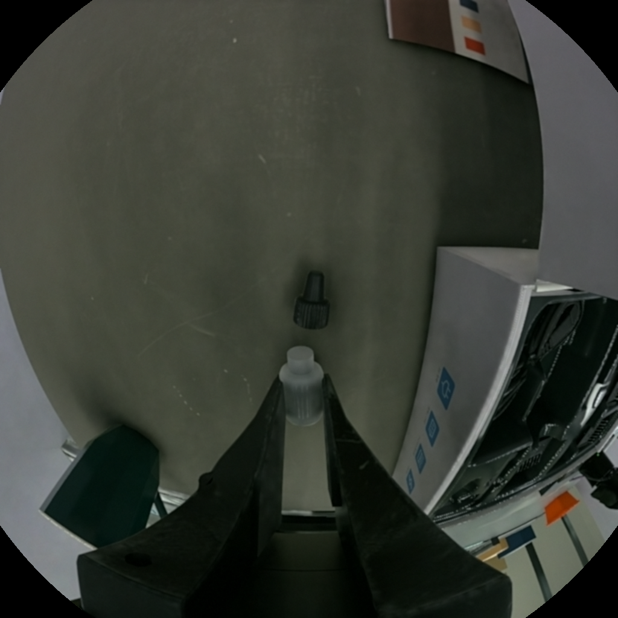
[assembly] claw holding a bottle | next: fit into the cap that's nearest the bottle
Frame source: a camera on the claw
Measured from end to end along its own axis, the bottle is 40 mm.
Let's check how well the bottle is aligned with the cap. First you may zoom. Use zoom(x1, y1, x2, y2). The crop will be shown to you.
zoom(220, 290, 350, 420)
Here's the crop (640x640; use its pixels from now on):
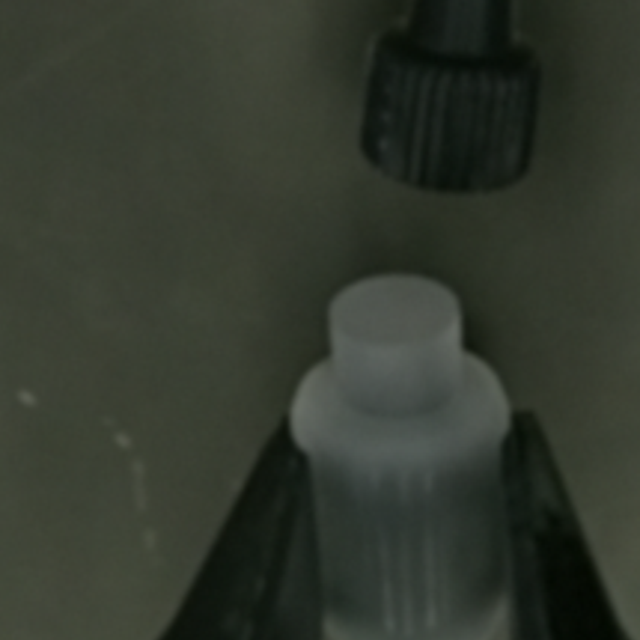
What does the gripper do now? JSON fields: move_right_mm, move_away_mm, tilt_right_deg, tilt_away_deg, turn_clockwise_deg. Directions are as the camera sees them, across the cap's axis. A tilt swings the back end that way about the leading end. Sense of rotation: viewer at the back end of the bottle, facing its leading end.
{"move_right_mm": 2.9, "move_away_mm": 7.0, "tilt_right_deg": -8, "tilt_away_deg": -1, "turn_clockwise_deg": 0}
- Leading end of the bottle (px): (394, 309)
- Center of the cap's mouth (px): (444, 157)
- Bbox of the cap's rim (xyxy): [375, 127, 513, 190]
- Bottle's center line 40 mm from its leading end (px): (410, 609)
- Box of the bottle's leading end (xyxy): [329, 275, 459, 346]
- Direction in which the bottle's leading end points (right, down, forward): [-0.03, -0.91, -0.40]
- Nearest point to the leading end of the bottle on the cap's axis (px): (430, 273)
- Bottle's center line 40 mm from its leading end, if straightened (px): (360, 609)
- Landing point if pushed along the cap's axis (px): (407, 189)
